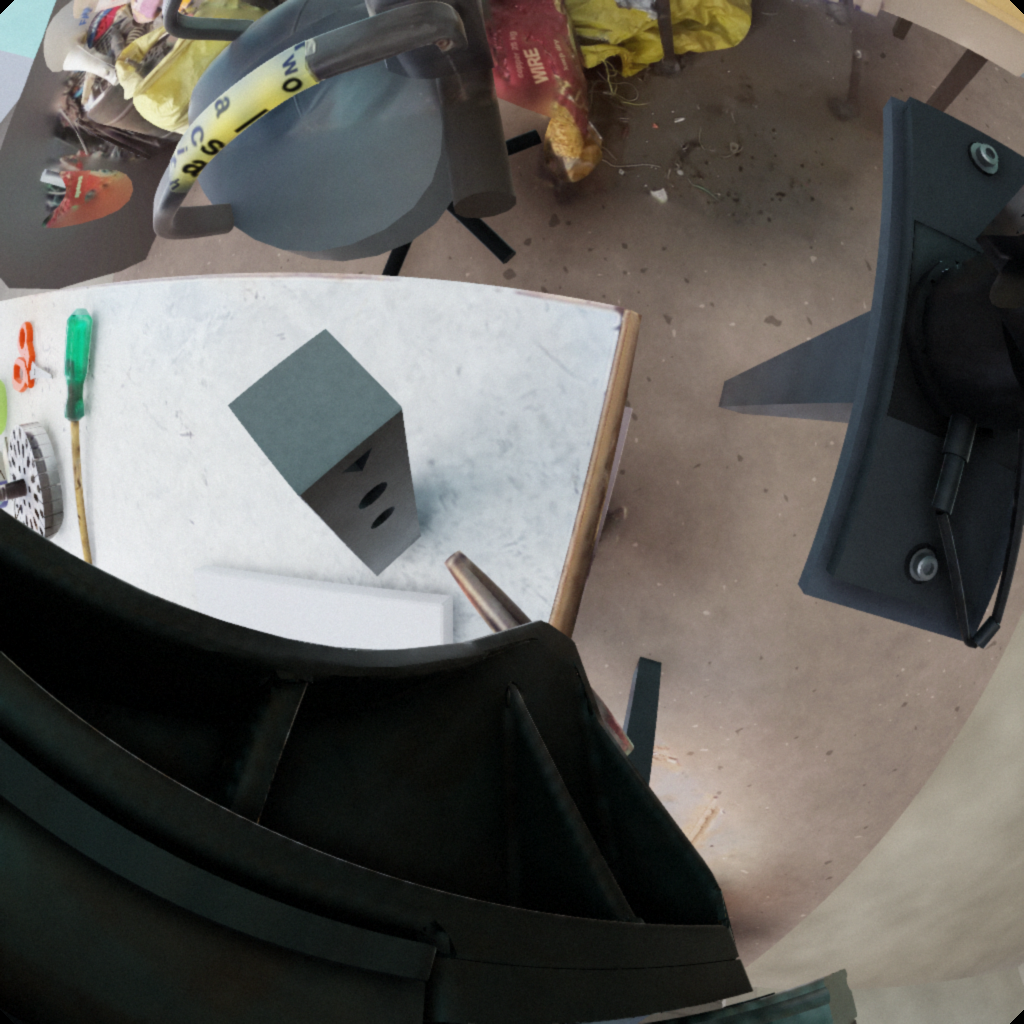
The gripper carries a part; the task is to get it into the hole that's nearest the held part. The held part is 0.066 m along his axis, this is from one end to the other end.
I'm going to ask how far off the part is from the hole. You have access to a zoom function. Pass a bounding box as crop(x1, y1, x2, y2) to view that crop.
crop(310, 410, 580, 680)
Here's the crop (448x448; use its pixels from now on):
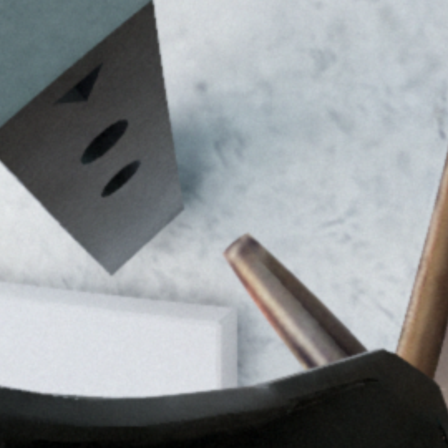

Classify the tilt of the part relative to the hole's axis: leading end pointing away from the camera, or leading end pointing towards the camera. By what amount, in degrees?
5° away

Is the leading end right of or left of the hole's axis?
Right

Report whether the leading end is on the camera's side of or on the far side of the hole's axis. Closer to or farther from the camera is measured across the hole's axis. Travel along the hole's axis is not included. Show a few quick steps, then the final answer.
Leading end at (235, 244), hole at (104, 142)
Gap along the axis ≈ 25.9 mm
Pushed straight in, it lands at (121, 121)
Its miss has a component of 3.4 px towards the camera
Scale that way ≈ 1.87 px/mm
Offset = 3.4 / 1.87 = 1.8 mm
Answer: Camera's side

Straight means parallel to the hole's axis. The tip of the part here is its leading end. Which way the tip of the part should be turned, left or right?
It should be turned to the left.

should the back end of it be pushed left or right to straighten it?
right

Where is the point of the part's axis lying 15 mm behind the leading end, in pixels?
(301, 320)

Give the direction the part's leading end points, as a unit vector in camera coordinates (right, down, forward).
[-0.66, -0.73, 0.17]
